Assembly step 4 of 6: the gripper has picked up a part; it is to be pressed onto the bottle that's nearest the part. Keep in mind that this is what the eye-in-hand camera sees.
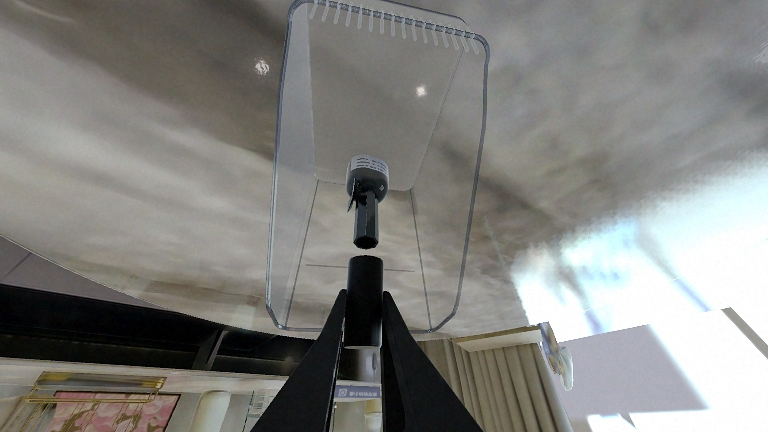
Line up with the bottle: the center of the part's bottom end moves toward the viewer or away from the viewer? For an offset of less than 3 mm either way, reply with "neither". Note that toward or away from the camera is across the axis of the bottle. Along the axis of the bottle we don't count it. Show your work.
Leading end at (366, 262), bottle at (365, 242)
Gap along the axis ≈ 14.1 mm
Pushed straight on, it lands at (366, 242)
Its miss has a component of 0.4 px toward the viewer
Scale that way ≈ 0.92 px/mm
Offset = 0.4 / 0.92 = 0.4 mm
Final answer: neither
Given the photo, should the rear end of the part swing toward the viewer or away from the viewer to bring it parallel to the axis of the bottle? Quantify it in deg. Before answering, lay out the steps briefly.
Leading end at (366, 262)
30 mm back along its center line: (363, 316)
If it were straight, that would be at (364, 314)
The difference has a component of 2.6 px away from the viewer
At about 0.67 px/mm, that's 2.6 / 0.67 = 3.9 mm
Its rear end leans asin(3.9 / 30) = 7° that way, so its leading end points toward the viewer
Final answer: toward, 7 deg
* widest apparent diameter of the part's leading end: 35 px
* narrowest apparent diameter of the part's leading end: 14 px
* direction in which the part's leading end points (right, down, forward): [0.00, -0.83, 0.55]
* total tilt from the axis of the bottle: 8 deg
